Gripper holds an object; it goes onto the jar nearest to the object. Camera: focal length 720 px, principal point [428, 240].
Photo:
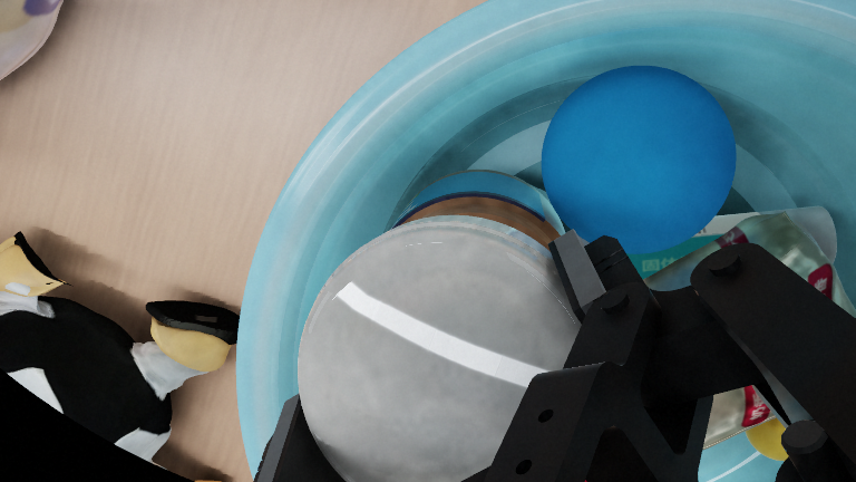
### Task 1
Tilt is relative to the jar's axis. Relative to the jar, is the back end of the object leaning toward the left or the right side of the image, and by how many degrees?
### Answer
Toward the left side, 5 degrees
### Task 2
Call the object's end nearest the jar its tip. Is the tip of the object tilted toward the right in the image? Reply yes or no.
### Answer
yes
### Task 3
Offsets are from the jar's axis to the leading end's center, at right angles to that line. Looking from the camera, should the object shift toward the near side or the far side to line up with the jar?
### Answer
Far side
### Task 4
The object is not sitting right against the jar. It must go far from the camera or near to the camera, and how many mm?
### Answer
Far from the camera, by 2.3 mm.
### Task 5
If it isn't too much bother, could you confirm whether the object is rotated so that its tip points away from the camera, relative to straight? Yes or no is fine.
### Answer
Yes
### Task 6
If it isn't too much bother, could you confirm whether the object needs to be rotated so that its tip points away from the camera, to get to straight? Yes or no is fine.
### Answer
No
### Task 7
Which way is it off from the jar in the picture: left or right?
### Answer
Left
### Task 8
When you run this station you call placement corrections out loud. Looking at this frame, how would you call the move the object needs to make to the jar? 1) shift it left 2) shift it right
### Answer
2
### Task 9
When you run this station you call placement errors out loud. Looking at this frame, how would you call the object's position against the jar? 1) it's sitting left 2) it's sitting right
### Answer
1
